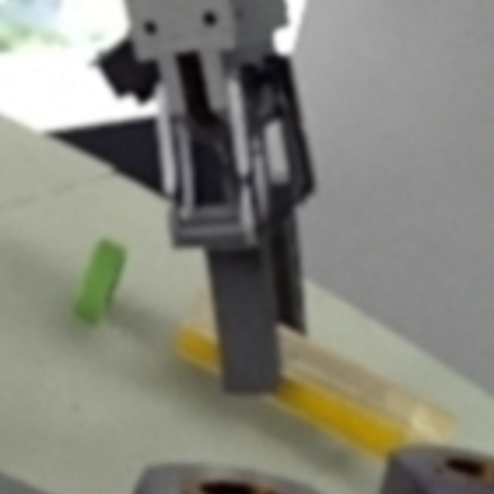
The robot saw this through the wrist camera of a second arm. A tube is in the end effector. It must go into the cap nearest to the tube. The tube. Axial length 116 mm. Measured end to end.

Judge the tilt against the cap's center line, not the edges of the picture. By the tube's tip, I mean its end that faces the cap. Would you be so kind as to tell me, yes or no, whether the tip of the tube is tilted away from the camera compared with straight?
Yes
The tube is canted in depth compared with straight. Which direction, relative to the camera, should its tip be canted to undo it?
Toward the camera
